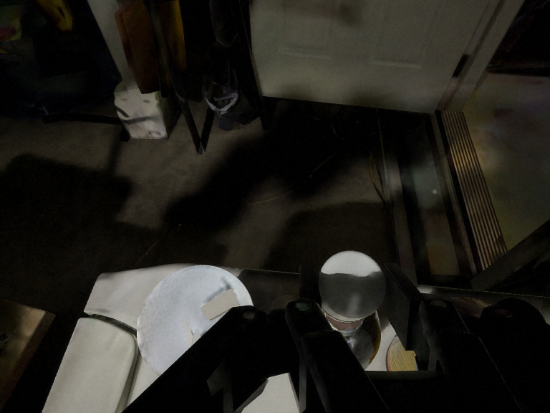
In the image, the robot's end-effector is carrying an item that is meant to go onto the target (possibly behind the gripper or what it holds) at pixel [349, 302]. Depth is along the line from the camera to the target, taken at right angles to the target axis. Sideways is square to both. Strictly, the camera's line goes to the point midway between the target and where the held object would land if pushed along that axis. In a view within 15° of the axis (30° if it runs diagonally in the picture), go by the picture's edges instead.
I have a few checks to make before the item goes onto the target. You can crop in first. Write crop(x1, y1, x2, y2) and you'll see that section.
crop(260, 240, 390, 370)
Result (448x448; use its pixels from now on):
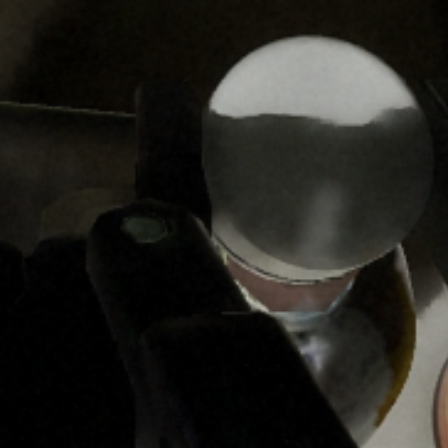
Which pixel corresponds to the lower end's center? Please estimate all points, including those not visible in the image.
(294, 169)
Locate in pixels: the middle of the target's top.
(306, 216)
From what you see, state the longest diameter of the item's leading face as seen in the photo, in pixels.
227 px
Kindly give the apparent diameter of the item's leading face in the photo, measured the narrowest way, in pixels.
210 px
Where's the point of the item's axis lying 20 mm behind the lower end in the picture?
(321, 148)
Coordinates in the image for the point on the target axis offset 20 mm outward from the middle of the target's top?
(327, 177)
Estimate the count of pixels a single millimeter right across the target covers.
6.1
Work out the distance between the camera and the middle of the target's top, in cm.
22.0 cm
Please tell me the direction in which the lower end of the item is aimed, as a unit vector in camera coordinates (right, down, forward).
[0.01, 0.35, 0.94]
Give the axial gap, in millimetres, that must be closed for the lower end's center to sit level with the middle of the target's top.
39 mm
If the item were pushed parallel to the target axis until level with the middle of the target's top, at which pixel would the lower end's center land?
(257, 247)
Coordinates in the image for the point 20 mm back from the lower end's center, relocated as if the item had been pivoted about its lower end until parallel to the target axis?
(319, 117)
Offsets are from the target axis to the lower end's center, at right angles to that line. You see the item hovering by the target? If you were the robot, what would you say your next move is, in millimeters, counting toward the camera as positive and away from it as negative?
-9 mm
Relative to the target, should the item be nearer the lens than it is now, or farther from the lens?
Farther
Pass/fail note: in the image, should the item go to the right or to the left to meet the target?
To the right
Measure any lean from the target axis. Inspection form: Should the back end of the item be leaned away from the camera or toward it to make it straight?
The back end should be leaned 10° away from the camera.
